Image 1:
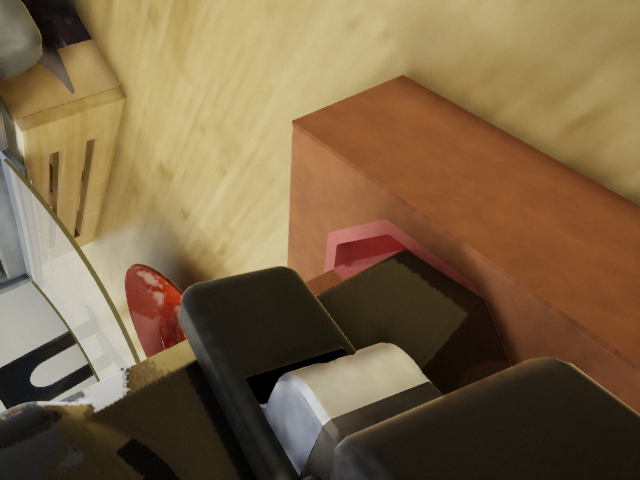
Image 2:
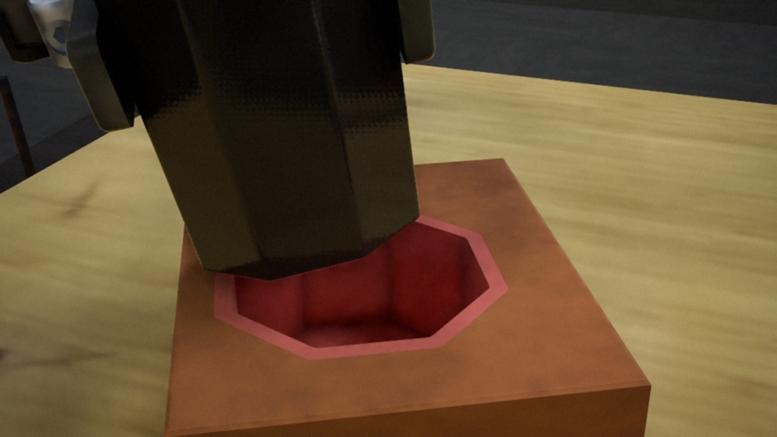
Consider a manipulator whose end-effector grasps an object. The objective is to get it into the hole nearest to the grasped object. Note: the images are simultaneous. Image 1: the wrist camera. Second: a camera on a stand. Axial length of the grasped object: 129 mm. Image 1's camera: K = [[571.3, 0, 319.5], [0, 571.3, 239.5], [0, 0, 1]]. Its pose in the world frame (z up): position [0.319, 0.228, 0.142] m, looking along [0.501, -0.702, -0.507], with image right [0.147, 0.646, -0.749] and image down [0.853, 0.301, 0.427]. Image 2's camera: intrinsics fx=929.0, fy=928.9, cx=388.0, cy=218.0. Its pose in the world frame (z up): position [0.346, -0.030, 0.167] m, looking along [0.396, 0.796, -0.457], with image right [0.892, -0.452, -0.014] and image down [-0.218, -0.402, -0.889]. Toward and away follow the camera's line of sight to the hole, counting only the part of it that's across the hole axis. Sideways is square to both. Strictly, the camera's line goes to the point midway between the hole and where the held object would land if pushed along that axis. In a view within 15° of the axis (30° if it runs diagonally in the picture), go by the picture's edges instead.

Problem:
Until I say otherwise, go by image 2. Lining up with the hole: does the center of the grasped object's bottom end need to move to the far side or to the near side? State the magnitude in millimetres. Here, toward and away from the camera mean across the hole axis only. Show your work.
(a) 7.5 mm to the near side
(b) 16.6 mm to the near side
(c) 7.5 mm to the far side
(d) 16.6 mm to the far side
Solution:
Image 2: leading end at [310, 229], hole at [356, 272]
Image 1: leading end at [413, 348], hole at [404, 334]
Let g be the gap along the axis, d the offset away from image 2's camera, and s the offset to the right in image 2
s ≈ -10.4 mm
In image 2 it looks 10.6 mm out along the axis: 0.86 g + 0.51 d + 0.01 s = 10.6
In image 1 it looks 4.0 mm across the axis (down is positive): 0.95 d + 0.3 s = 4.0
Solving: g = 8.0 mm, d = 7.5 mm
Final answer: a
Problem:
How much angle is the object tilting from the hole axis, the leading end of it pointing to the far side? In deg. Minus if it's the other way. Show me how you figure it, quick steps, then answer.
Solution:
If it were straight, the object would be seen about 62° from end-on
It's seen about 69° from end-on
Its rear end leans 69 - 62 = 7° to the far side, so its leading end points to the near side
Final answer: -7
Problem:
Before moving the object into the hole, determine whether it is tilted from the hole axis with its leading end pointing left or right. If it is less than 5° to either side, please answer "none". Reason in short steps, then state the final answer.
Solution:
Leading end at [310, 229]
50 mm back along its center line: [256, 20]
If it were straight, that would be at [298, 20]
The difference has a component of 42.5 px left
At about 4.69 px/mm, that's 42.5 / 4.69 = 9.1 mm
Its rear end leans asin(9.1 / 50) = 10° that way, so its leading end points right
Final answer: Right
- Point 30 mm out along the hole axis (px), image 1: [322, 396]
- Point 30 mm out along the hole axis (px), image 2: [352, 154]
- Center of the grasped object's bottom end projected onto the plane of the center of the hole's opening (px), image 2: [312, 258]
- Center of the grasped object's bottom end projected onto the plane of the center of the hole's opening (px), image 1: [434, 331]
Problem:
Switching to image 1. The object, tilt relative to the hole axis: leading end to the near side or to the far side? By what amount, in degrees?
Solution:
Far side, 12°
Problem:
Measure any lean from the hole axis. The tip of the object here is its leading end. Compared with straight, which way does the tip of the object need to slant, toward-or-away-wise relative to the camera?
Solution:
Toward the camera
